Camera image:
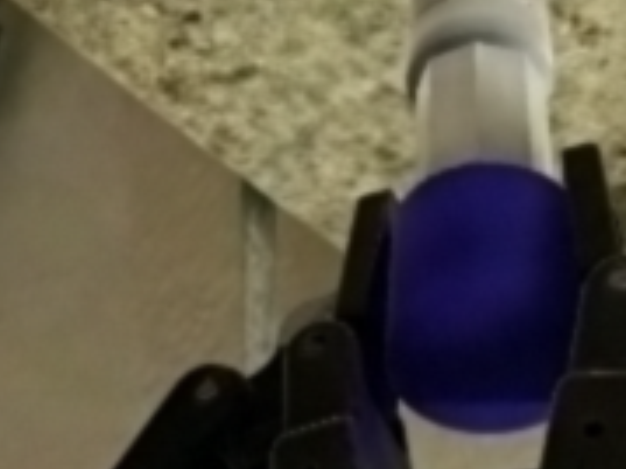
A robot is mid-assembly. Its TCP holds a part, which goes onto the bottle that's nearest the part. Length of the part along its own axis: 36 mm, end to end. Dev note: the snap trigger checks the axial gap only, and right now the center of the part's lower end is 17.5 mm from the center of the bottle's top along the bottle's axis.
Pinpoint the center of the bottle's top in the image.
(483, 200)
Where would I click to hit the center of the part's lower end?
(487, 234)
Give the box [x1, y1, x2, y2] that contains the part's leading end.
[392, 162, 582, 295]
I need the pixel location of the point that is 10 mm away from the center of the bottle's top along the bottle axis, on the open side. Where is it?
(484, 240)
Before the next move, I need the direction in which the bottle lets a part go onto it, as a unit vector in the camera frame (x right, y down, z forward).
[-0.03, -0.83, 0.56]
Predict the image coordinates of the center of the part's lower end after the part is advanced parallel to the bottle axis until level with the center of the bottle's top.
(484, 159)
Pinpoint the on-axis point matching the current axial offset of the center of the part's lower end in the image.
(485, 272)
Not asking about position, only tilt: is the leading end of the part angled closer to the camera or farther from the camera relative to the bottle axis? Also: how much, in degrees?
13.1° farther
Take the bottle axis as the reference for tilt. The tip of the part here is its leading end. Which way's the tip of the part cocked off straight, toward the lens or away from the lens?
Away
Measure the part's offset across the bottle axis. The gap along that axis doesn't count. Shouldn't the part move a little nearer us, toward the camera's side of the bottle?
No
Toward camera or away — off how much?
15 mm toward the camera.
